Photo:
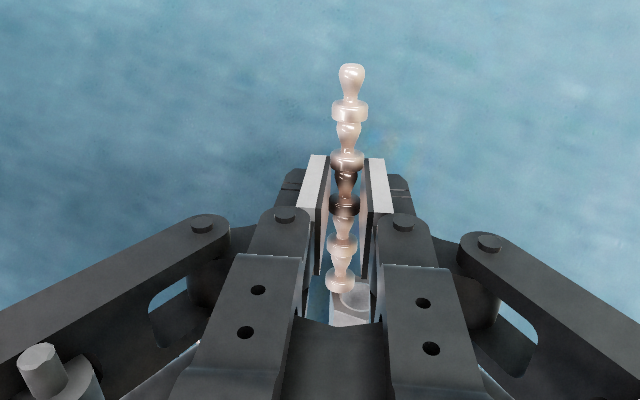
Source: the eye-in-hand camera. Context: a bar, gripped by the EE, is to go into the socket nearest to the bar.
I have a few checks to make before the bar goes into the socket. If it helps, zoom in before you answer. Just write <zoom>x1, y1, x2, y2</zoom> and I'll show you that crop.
<zoom>250, 170, 400, 320</zoom>
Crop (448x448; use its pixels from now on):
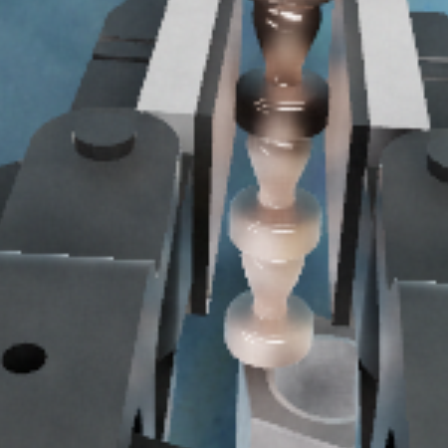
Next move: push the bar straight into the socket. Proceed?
Not yet. Tilt the bar's tail end 3.5° toward the camera, pivoting on its leading end. Move the bar 7.9 mm right and 4.0 mm toward the camera. Then guide it straight in.
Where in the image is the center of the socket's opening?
(328, 377)
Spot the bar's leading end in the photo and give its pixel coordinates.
(268, 342)
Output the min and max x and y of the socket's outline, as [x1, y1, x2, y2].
[273, 339, 383, 418]
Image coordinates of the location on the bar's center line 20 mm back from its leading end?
(275, 209)
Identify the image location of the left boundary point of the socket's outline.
(273, 372)
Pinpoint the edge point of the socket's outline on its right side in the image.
(384, 382)
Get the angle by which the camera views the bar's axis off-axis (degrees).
51.4°
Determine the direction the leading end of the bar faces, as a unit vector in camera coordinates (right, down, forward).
[-0.02, 0.89, 0.45]
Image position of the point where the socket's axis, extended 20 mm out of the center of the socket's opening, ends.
(340, 248)
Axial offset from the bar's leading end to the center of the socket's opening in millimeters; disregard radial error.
1.2 mm
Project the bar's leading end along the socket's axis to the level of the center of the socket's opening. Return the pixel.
(267, 349)
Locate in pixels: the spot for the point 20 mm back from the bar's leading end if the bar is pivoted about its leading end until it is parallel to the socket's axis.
(274, 214)
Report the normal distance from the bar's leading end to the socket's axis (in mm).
8.8 mm
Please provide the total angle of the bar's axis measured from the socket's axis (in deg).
3.5°
